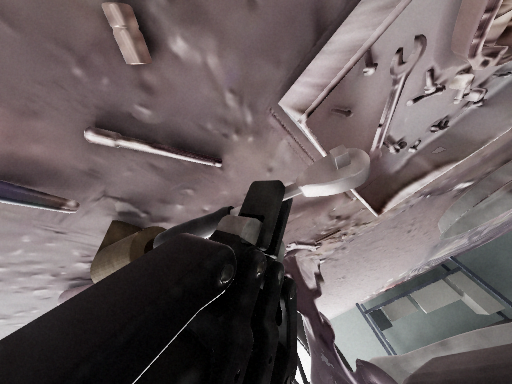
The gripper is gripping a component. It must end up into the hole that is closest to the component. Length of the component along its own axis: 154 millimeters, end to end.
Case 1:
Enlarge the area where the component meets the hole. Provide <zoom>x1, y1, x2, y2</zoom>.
<zoom>80, 180, 230, 330</zoom>
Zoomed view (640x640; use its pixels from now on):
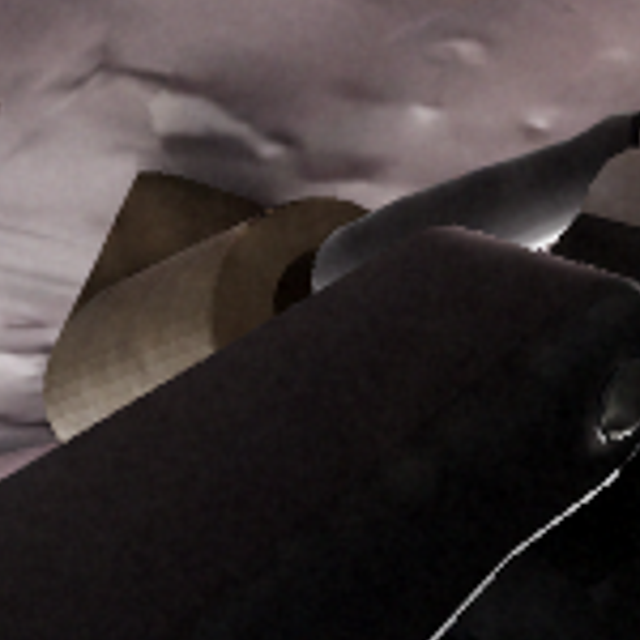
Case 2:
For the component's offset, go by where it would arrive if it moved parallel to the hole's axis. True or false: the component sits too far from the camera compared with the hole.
False
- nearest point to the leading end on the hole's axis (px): (378, 279)
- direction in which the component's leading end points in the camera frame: [-0.86, 0.38, 0.34]
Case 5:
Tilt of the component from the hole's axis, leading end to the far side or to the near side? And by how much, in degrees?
0.4° to the far side
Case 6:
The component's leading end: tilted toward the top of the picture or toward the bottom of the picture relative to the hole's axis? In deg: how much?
0.5° down
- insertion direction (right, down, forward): [-0.86, 0.38, 0.34]
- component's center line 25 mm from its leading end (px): (427, 241)
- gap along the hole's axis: 15.4 mm
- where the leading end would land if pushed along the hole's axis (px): (285, 299)
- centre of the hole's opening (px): (329, 299)
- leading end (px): (336, 279)
